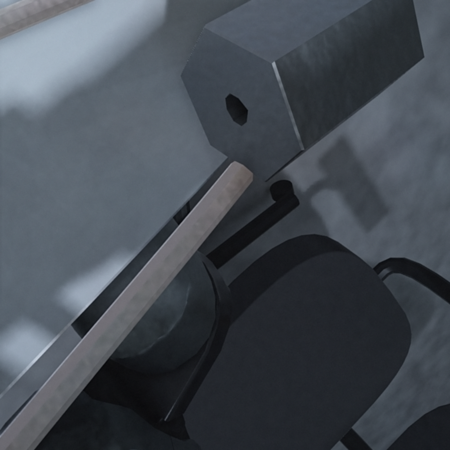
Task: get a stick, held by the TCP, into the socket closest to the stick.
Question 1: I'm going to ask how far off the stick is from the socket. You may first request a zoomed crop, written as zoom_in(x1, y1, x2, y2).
zoom_in(120, 70, 350, 300)
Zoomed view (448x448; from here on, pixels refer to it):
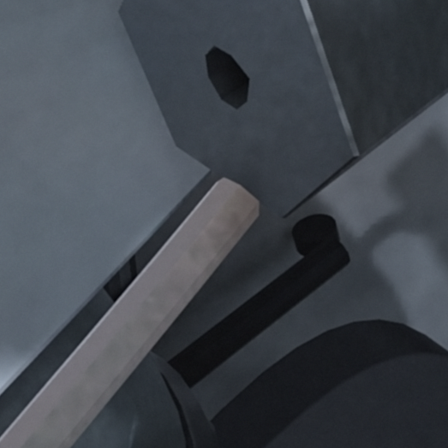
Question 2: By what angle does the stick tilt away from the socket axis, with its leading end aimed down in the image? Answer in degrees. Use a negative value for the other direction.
-13
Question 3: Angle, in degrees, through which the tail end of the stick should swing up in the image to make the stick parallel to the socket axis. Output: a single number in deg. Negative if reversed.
13
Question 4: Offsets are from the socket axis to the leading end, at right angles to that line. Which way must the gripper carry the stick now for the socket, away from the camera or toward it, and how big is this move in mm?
Away from the camera, 4.6 mm.
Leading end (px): (238, 198)
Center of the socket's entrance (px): (227, 78)
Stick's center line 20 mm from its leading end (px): (140, 316)
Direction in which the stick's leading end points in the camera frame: [0.58, -0.73, 0.36]
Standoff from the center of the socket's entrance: 11.7 mm
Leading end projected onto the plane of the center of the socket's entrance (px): (301, 152)
